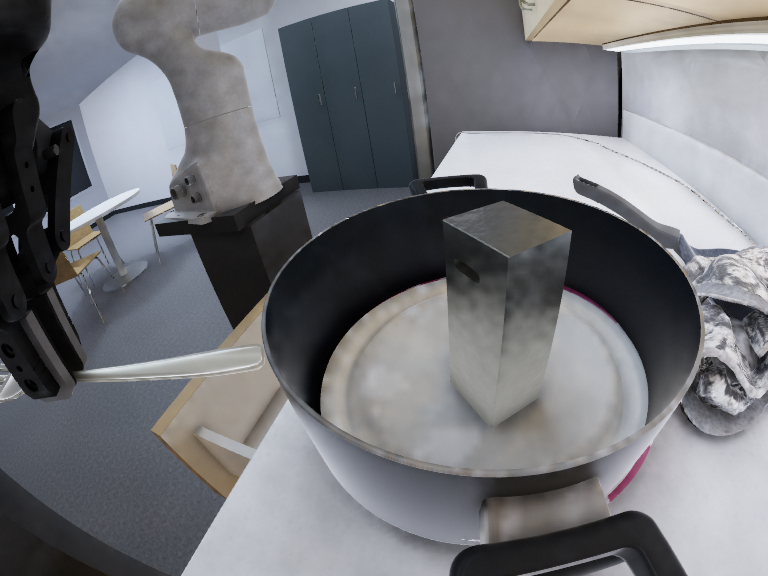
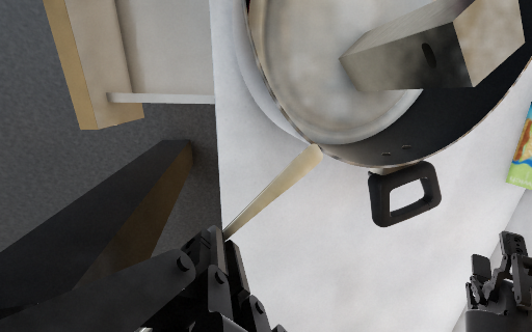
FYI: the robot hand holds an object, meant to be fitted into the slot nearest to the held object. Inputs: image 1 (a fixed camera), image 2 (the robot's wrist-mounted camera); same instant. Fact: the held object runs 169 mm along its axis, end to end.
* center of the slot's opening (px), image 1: (466, 270)
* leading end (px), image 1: (263, 354)
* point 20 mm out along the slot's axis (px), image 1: (426, 286)
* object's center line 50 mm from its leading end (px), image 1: (142, 371)
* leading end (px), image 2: (319, 149)
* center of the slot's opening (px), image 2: (429, 56)
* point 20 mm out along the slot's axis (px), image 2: (404, 79)
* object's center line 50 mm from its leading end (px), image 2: (264, 200)
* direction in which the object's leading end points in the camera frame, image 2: [0.74, -0.65, 0.13]
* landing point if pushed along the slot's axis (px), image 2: (423, 53)
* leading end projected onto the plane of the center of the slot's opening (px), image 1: (463, 274)
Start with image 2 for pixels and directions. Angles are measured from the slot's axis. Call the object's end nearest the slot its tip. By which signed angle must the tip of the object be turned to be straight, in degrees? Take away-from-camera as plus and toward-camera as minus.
-12°
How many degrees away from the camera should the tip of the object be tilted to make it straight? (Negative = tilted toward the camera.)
-12°
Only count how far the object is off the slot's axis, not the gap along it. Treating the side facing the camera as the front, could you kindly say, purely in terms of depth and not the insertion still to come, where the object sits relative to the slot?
Behind it
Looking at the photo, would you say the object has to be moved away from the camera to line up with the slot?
No
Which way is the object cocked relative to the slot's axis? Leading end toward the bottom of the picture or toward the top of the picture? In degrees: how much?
0°
